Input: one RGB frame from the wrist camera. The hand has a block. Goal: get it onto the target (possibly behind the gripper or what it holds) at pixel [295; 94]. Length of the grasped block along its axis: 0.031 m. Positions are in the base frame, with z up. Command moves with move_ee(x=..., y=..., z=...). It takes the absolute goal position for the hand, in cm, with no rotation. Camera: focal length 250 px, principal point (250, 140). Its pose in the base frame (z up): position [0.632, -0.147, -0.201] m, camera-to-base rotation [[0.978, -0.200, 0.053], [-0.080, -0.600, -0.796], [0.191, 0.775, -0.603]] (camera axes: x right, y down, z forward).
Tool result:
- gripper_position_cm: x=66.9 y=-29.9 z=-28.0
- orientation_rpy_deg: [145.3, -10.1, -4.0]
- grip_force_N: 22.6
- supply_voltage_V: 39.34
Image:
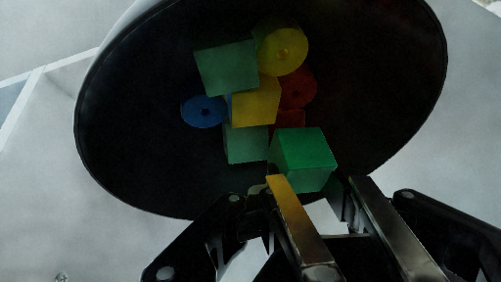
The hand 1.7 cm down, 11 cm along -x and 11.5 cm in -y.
move_ee(x=55.9, y=-41.4, z=-29.7)
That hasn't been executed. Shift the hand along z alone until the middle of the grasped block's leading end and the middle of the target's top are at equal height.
move_ee(x=66.9, y=-29.9, z=-30.7)
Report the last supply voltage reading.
39.34 V
